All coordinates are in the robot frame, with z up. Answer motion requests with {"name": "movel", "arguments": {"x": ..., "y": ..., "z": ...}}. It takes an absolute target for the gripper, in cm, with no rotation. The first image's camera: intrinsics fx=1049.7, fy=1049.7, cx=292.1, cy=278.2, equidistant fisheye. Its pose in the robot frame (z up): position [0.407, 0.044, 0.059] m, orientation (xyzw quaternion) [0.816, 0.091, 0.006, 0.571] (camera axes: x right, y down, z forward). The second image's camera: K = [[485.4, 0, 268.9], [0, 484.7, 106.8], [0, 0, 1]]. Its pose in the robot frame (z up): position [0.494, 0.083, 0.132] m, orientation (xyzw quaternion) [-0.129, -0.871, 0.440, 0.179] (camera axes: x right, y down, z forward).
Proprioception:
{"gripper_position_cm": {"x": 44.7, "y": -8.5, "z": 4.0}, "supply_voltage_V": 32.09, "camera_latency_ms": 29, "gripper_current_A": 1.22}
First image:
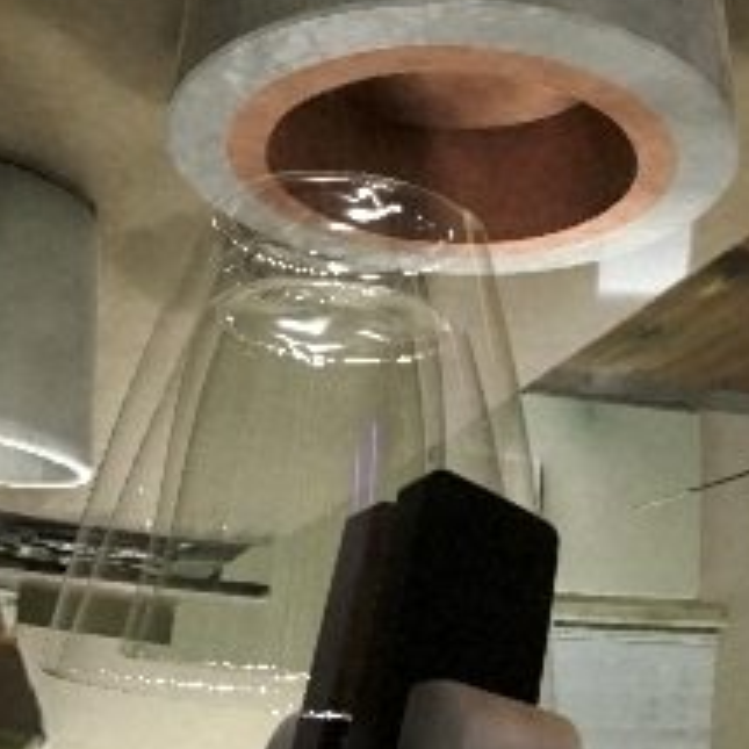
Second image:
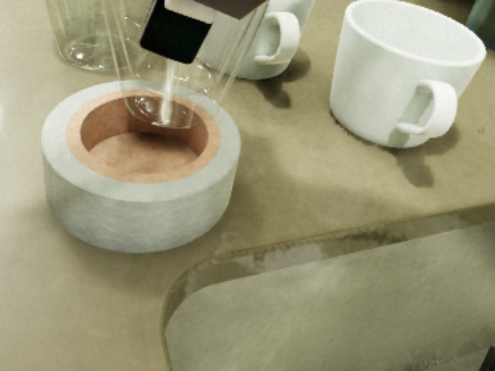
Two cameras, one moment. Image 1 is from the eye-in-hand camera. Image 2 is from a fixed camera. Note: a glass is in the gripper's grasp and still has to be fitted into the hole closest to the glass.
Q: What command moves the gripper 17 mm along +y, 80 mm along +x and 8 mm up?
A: {"name": "movel", "arguments": {"x": 52.7, "y": -6.8, "z": 4.8}}
